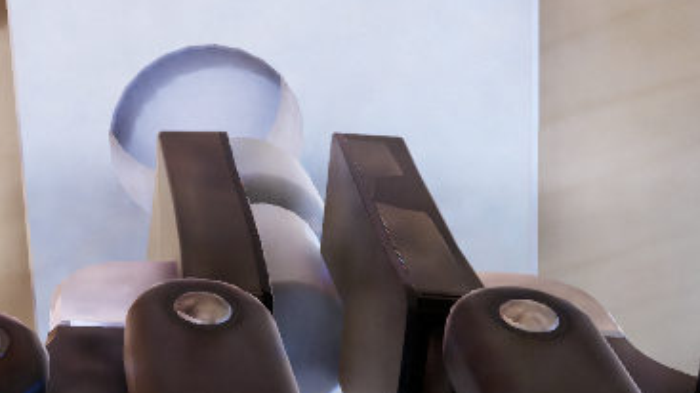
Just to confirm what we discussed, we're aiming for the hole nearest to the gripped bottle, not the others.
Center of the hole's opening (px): (206, 138)
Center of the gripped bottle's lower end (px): (236, 209)
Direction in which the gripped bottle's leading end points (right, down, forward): [-0.01, -0.23, 0.97]
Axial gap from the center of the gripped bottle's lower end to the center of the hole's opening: 10.2 mm
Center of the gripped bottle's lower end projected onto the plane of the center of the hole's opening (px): (226, 181)
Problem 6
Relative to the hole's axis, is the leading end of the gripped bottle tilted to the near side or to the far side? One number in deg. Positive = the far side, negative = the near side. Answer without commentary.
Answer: 1
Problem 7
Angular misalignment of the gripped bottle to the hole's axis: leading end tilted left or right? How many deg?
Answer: 0°
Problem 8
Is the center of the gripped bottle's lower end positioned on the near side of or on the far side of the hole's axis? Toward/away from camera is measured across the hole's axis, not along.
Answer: Far side
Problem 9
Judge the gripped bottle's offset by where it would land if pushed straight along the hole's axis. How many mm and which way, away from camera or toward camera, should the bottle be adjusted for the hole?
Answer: 6.6 mm toward the camera.
